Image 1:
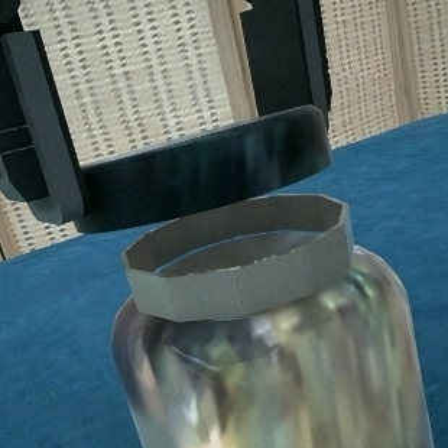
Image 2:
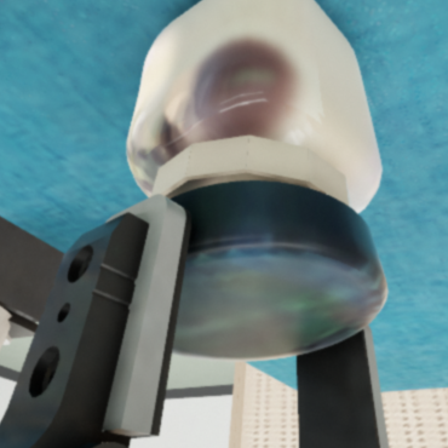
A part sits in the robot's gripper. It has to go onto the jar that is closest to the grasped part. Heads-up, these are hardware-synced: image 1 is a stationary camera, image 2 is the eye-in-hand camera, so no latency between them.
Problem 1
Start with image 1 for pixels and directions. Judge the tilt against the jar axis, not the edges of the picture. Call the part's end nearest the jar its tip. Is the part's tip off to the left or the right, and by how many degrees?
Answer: The right, 2°
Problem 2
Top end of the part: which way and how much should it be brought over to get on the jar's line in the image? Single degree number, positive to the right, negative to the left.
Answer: 2°
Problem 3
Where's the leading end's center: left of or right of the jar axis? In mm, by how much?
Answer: Left, 5 mm
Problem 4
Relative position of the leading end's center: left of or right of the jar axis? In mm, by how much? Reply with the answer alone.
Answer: Left, 5 mm
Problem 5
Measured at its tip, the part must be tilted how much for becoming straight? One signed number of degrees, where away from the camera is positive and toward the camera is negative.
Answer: +5°
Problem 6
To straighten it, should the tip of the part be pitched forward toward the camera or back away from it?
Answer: The tip should be pitched back away from the camera.
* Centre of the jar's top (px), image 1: (232, 229)
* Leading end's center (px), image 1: (203, 193)
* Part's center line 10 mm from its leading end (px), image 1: (192, 155)
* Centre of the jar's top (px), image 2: (249, 234)
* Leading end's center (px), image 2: (245, 261)
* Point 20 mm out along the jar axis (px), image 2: (244, 304)
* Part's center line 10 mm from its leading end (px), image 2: (246, 299)
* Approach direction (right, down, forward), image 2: [0.06, -0.71, 0.71]
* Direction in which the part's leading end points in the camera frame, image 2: [-0.03, -0.68, 0.74]
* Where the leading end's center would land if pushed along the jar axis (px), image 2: (248, 225)
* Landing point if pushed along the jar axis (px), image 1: (212, 233)
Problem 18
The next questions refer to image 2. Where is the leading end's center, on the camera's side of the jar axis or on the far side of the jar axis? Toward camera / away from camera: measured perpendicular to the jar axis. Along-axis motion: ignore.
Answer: Camera's side
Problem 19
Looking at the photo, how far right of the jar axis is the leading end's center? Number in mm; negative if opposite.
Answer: -1
